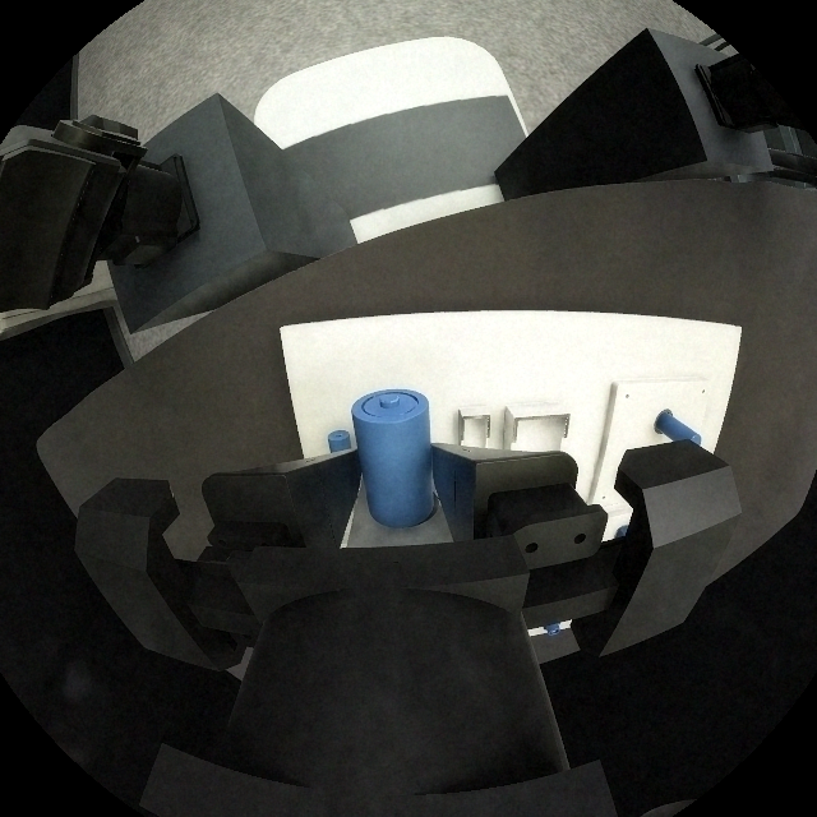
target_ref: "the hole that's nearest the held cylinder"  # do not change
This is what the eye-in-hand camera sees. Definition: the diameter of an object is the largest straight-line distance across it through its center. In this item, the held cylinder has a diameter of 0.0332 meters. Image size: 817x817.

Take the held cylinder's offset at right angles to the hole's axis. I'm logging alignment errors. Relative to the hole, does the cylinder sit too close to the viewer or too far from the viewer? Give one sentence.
It sits too close to the viewer.
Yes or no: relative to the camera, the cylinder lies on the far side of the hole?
No
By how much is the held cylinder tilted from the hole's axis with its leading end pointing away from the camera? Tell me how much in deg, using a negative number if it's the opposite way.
+4
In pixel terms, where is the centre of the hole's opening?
(404, 504)
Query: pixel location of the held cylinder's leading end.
(401, 505)
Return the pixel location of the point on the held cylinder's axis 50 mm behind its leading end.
(391, 420)
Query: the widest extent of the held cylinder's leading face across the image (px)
65 px
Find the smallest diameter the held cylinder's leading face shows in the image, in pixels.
43 px
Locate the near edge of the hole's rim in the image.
(407, 527)
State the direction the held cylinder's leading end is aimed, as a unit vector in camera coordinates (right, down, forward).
[0.07, 0.90, 0.44]
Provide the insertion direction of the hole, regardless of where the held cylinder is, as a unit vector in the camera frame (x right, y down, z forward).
[0.09, 0.92, 0.38]
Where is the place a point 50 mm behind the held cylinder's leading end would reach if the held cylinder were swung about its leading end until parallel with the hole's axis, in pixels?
(389, 417)
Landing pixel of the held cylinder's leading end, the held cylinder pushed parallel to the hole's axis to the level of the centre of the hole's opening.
(401, 508)
